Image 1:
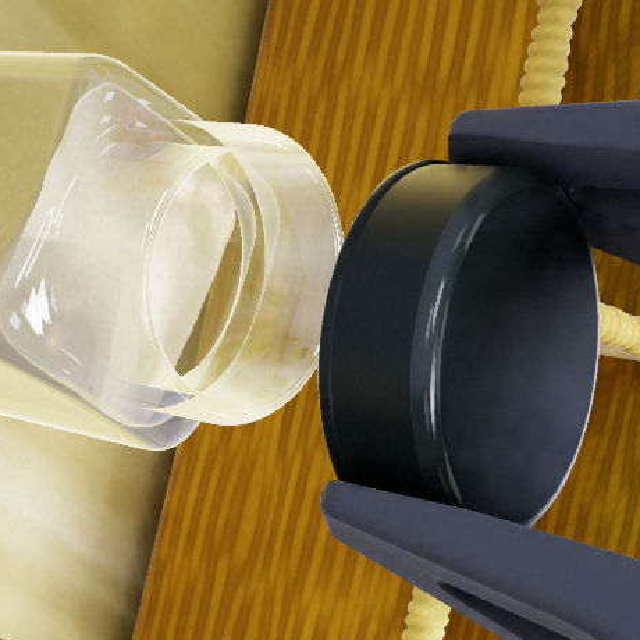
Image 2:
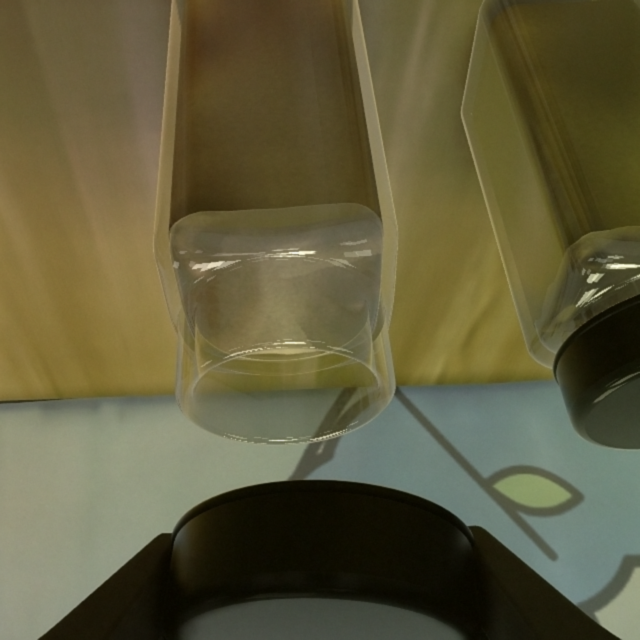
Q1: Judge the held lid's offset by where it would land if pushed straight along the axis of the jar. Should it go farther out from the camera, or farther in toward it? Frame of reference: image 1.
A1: Farther in toward the camera, 2.6 mm.
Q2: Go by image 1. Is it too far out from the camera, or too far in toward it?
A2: Too far out from the camera, 2.6 mm.
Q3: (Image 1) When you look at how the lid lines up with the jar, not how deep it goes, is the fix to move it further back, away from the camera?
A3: No
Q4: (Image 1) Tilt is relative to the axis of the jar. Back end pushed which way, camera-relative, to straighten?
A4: Toward the camera.
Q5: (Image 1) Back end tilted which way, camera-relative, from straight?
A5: Away from the camera.
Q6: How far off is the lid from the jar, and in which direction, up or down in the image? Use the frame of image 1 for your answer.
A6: 5.1 mm down
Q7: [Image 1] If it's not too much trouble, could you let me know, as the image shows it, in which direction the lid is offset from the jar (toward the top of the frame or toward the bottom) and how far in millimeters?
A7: Toward the bottom of the frame, 5.1 mm
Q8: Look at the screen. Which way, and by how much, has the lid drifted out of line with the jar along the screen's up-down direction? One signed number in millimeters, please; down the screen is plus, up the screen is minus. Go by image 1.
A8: +5.1 mm
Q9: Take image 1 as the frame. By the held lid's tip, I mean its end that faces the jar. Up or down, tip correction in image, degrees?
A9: Up 3°
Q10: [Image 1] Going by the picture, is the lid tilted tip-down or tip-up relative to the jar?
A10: tip-down
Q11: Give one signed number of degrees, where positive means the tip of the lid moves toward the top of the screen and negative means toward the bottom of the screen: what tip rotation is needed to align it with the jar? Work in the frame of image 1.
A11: 3
